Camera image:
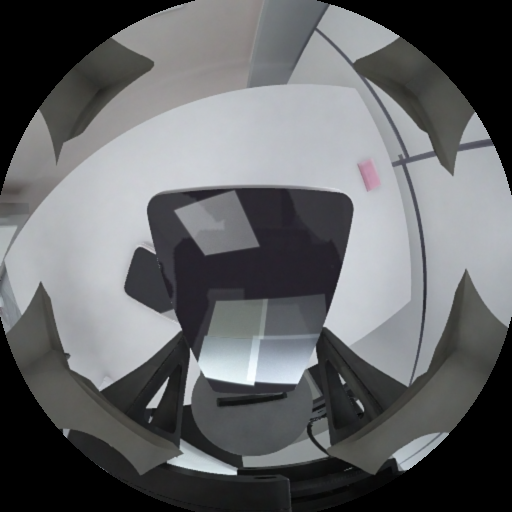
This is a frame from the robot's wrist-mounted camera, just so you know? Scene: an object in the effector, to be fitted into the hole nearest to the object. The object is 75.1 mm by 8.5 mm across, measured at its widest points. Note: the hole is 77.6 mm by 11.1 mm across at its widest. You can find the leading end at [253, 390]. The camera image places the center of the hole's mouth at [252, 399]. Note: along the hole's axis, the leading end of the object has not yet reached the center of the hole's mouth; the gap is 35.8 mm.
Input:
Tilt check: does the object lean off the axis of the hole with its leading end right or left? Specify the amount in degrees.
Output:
right, 1 deg

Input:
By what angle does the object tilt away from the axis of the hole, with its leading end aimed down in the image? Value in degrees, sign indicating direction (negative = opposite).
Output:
3

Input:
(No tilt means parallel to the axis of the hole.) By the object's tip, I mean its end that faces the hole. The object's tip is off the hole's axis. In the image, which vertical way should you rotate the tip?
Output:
Up

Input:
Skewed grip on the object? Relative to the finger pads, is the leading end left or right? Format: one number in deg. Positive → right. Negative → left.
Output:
0

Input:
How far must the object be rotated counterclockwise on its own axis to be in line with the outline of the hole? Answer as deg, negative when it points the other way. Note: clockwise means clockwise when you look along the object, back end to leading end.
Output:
8

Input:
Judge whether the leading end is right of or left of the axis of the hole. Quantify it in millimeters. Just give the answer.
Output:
right, 1.5 mm

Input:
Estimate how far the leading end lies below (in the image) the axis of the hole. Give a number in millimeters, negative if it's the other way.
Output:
-1.5

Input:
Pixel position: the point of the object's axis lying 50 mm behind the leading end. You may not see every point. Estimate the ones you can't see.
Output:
[253, 368]

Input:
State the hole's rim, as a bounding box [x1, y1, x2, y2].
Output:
[216, 389, 287, 406]

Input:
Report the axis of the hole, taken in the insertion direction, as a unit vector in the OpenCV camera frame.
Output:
[-0.02, 0.85, 0.52]

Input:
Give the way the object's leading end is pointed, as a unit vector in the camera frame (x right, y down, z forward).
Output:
[0.00, 0.88, 0.47]

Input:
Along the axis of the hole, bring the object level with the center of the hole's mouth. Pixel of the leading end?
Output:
[253, 398]
